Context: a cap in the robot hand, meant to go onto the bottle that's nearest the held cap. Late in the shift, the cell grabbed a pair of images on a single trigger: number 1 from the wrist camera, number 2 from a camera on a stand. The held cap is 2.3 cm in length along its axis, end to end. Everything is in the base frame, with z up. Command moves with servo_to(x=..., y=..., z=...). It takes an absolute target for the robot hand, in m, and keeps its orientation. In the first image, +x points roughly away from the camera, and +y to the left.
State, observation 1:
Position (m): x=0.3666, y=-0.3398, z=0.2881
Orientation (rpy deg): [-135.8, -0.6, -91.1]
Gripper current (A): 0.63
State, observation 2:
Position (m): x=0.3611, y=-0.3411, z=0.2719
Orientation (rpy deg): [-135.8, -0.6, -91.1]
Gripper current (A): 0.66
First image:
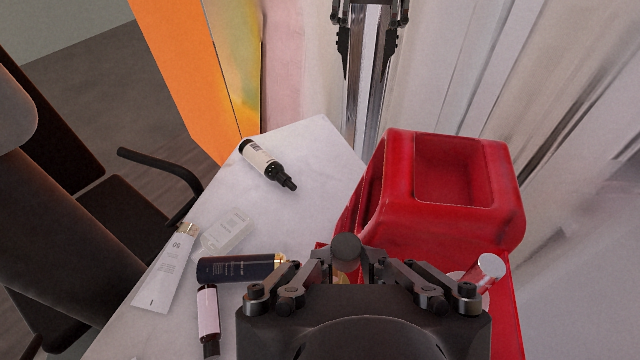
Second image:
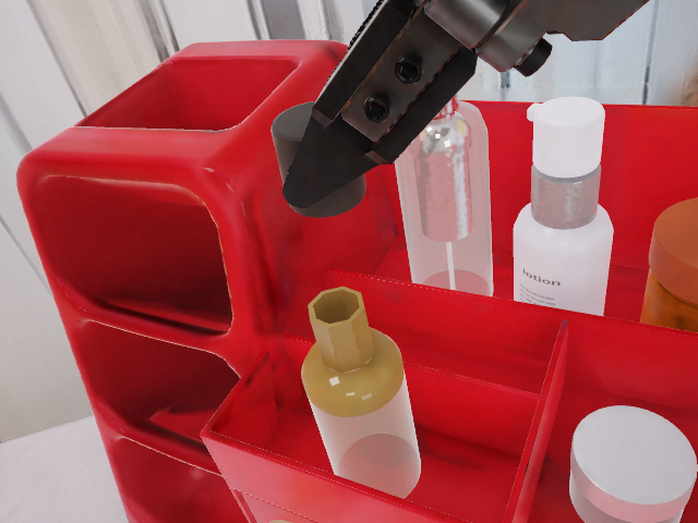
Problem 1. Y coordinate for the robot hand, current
-0.3411 m
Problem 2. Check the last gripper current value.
0.66 A
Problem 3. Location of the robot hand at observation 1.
x=0.3666, y=-0.3398, z=0.2881
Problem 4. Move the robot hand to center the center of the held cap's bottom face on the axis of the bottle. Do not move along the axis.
servo_to(x=0.3626, y=-0.3313, z=0.2719)
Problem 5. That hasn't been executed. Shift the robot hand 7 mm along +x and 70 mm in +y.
servo_to(x=0.3681, y=-0.2711, z=0.2719)
